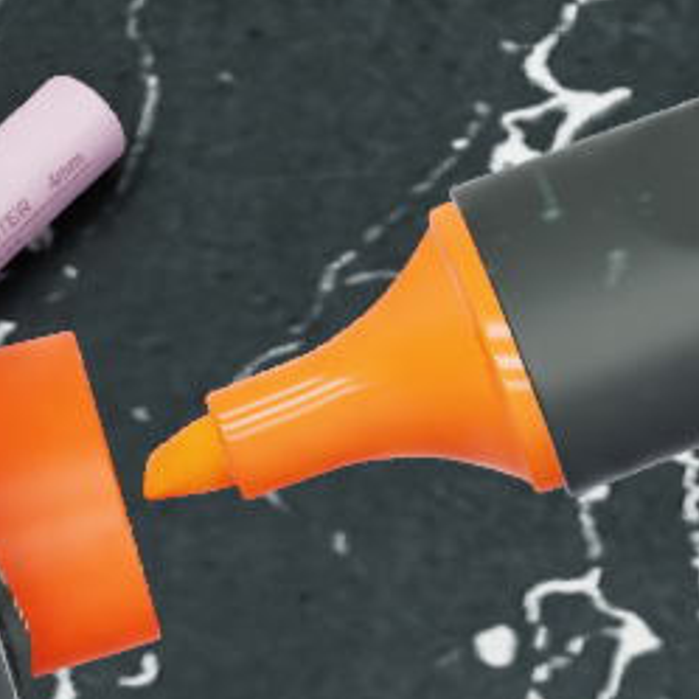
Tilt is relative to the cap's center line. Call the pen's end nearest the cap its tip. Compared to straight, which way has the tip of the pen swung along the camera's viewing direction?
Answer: Away from the camera

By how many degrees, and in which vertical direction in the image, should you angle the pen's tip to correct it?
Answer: 5° up

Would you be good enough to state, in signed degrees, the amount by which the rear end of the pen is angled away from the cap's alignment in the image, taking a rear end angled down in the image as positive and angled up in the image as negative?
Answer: -5°

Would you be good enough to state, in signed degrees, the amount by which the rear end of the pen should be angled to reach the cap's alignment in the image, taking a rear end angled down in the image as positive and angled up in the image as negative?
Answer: +5°
